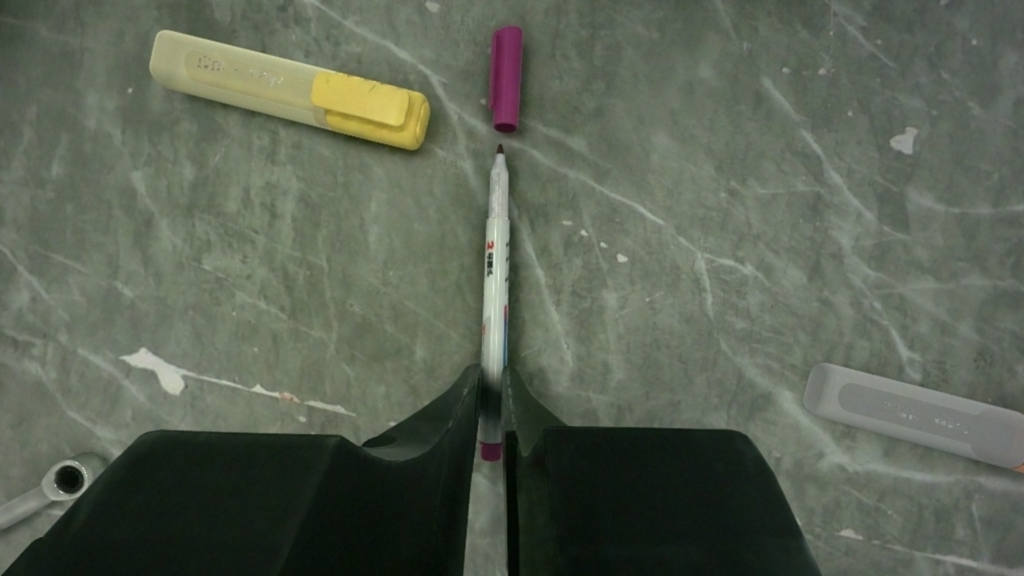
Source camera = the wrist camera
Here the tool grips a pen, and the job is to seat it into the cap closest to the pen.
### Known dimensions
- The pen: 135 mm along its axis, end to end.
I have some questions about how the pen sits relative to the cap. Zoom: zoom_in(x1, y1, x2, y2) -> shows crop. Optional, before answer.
zoom_in(430, 110, 540, 220)
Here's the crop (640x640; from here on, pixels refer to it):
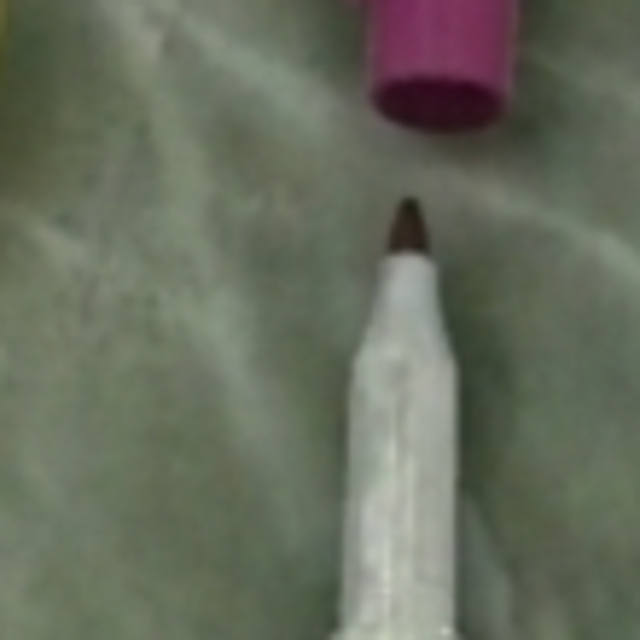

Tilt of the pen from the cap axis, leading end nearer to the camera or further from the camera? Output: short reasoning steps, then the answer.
If it were straight, the pen would be seen about 69° from end-on
It's seen about 62° from end-on
Its back end leans 69 - 62 = 7° nearer to the camera, so its leading end points further from the camera
So: Further

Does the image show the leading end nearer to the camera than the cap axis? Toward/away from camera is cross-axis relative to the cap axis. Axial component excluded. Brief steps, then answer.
Leading end at (409, 197), cap at (439, 105)
Gap along the axis ≈ 6.3 mm
Pushed straight in, it lands at (413, 114)
Its miss has a component of 11.3 px further from the camera
Scale that way ≈ 5.7 px/mm
Offset = 11.3 / 5.7 = 2.0 mm
So: No

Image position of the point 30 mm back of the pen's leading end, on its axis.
(398, 576)

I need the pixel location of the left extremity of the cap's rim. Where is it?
(377, 101)

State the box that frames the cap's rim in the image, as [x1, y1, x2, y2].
[378, 77, 499, 131]

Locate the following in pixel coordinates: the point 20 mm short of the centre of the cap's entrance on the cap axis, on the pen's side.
(427, 370)

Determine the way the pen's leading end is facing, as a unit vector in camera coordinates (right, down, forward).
[0.02, -1.00, 0.09]

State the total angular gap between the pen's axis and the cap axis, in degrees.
7 degrees
